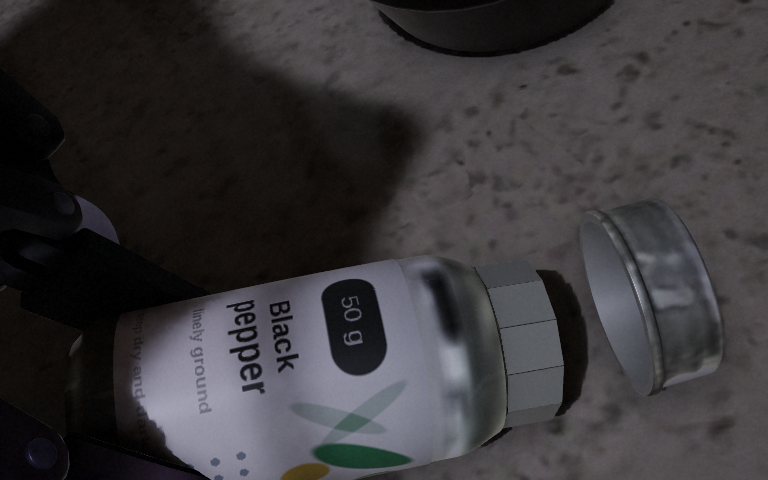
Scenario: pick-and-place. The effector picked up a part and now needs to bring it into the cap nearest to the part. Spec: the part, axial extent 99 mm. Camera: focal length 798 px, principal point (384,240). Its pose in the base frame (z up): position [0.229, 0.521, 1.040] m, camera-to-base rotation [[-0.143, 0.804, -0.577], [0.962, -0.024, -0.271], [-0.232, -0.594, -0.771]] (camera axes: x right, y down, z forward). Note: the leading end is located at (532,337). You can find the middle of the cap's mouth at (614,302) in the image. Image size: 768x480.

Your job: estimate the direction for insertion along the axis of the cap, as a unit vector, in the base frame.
[-0.36, 0.93, -0.05]
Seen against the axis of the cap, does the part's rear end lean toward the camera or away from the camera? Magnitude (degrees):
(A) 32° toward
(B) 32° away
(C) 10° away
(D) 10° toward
D
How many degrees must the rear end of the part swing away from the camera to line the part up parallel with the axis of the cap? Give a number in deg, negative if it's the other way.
10
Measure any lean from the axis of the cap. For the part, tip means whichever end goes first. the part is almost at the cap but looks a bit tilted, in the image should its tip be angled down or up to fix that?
its tip should be angled up.
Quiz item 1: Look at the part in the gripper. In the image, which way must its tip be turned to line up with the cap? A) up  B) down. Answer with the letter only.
A
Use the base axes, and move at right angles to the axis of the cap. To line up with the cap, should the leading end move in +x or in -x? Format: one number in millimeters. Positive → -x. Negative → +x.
-0.1
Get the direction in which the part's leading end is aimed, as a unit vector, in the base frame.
[-0.34, 0.91, -0.25]
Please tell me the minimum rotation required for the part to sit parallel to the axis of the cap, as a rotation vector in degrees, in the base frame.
[11, 4, 1]
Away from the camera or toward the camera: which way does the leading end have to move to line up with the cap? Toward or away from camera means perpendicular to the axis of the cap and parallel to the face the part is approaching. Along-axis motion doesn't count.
Toward
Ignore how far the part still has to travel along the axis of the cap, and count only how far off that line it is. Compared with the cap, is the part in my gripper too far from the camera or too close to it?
It's too far from the camera.
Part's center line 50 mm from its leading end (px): (314,374)
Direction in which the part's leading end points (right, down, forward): [0.98, -0.14, 0.14]
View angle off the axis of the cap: 76°
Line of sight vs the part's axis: 72°
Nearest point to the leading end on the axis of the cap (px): (531,326)
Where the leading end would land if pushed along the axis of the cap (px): (613,314)
